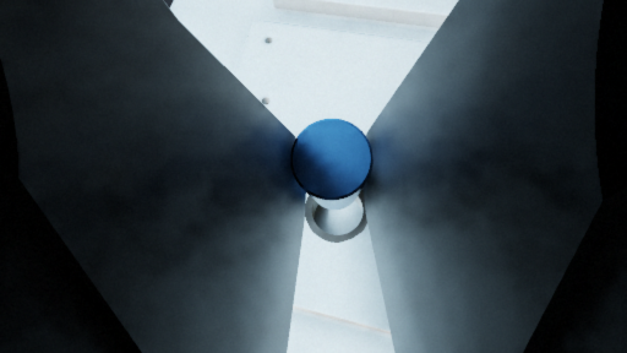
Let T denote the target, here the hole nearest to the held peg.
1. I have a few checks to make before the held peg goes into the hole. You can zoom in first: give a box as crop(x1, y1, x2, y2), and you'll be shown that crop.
crop(160, 23, 490, 353)
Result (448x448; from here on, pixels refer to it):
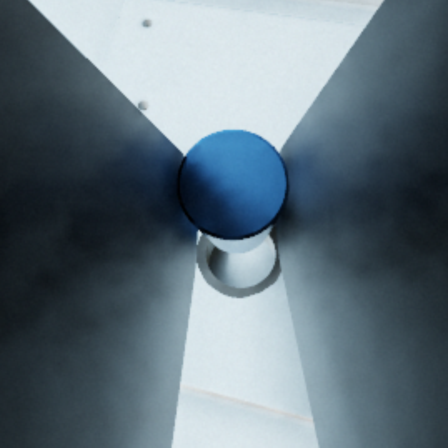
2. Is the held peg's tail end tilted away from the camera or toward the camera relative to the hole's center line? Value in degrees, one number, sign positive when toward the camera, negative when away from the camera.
17
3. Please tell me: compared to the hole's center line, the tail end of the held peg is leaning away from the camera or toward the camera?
toward
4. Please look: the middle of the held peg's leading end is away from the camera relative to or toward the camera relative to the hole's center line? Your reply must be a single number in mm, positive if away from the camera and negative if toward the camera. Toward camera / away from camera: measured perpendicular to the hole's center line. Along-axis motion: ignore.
4.6
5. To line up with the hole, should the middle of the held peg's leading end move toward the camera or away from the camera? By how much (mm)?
4.6 mm toward
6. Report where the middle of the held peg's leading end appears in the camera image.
[237, 219]
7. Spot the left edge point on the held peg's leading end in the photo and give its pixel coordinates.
[203, 223]
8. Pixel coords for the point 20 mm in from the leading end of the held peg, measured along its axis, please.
[235, 208]
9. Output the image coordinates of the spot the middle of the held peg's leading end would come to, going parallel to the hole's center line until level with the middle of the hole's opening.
[239, 236]
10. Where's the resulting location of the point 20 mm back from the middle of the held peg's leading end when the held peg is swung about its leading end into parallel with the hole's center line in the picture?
[232, 180]
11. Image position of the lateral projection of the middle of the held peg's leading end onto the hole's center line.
[239, 238]
